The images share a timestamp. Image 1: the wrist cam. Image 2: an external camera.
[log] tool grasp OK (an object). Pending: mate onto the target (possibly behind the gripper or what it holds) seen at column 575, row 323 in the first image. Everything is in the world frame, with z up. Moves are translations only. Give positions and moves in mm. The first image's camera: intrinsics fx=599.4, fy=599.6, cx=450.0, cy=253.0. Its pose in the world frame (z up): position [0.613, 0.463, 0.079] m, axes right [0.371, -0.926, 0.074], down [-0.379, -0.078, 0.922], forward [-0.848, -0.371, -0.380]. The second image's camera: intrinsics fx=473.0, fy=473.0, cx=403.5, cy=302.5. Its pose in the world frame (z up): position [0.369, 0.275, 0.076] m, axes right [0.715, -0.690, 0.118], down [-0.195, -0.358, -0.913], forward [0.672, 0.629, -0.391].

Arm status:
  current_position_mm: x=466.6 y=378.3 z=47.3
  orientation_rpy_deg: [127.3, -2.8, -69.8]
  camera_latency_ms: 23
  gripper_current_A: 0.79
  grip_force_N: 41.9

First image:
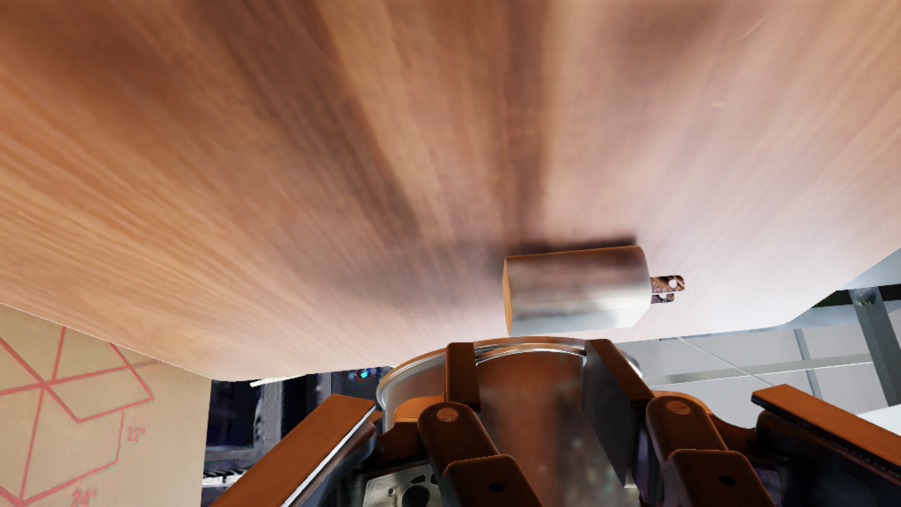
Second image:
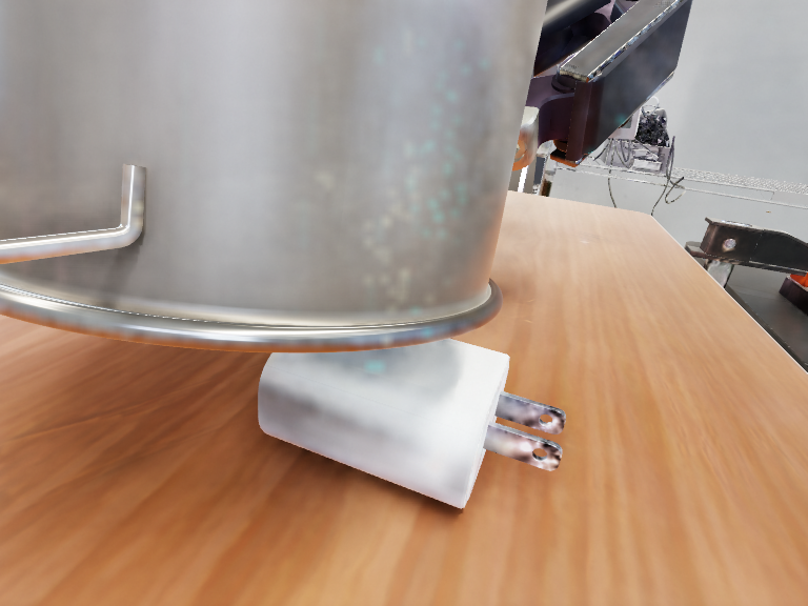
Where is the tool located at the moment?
x=466.6 y=378.3 z=47.3

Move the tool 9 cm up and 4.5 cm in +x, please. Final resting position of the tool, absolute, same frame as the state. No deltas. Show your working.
Now at x=466.6 y=378.3 z=47.3
Move by x=45.0 y=0.0 z=90.0
x: 466.6 + 45.0 = 511.6
y: 378.3 + 0.0 = 378.3
z: 47.3 + 90.0 = 137.3
Final answer: x=511.6 y=378.3 z=137.3
